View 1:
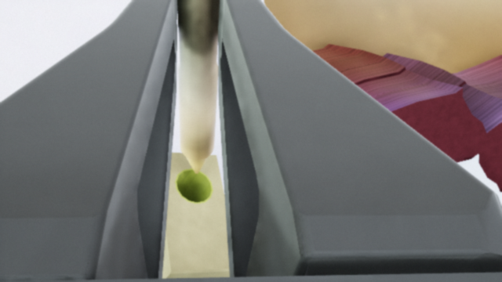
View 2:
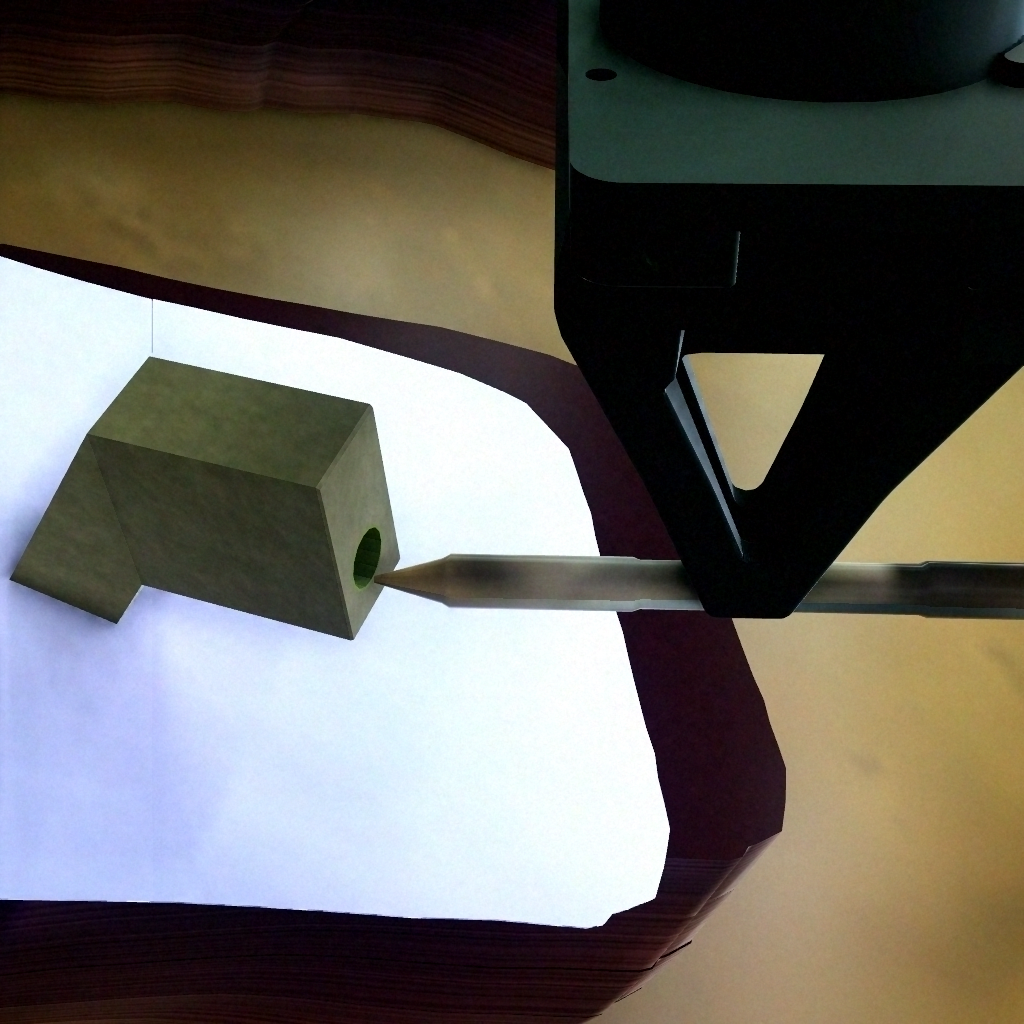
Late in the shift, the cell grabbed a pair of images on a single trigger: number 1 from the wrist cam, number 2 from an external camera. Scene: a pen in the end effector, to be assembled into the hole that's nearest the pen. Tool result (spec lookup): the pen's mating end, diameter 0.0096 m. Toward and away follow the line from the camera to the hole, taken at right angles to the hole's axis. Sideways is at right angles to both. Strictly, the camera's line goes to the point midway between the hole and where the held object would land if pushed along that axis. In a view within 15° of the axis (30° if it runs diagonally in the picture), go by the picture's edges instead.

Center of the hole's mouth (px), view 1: (194, 185)
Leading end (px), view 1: (196, 172)
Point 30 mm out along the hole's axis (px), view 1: (235, 129)
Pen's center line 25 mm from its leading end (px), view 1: (197, 120)
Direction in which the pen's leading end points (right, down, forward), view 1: [-0.09, 0.59, 0.80]
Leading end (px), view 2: (374, 579)
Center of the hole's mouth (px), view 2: (367, 558)
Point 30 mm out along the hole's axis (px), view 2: (528, 598)
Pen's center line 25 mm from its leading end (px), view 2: (517, 582)
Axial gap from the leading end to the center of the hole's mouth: 1.2 mm
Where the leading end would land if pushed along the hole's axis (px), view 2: (368, 577)
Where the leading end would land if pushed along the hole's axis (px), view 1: (195, 174)
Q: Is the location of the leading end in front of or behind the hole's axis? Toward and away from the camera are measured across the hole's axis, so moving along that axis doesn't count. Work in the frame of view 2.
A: Behind
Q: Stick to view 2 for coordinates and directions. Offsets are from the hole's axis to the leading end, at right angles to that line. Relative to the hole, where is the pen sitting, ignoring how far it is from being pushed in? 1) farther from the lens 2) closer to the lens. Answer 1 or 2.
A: 1
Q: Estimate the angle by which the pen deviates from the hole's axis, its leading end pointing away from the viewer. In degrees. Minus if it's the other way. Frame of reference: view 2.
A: -16
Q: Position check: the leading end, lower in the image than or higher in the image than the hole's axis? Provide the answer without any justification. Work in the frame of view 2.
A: Lower
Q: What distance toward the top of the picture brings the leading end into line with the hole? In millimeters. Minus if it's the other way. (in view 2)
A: 3.3
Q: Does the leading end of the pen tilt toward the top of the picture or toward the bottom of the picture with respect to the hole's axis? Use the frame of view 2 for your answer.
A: Down
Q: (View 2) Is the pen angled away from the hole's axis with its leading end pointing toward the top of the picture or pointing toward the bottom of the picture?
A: Down
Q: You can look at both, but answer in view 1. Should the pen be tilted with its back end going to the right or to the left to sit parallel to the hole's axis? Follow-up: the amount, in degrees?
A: 18° right
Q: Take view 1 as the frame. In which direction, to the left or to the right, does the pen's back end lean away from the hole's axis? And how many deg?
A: 18° left
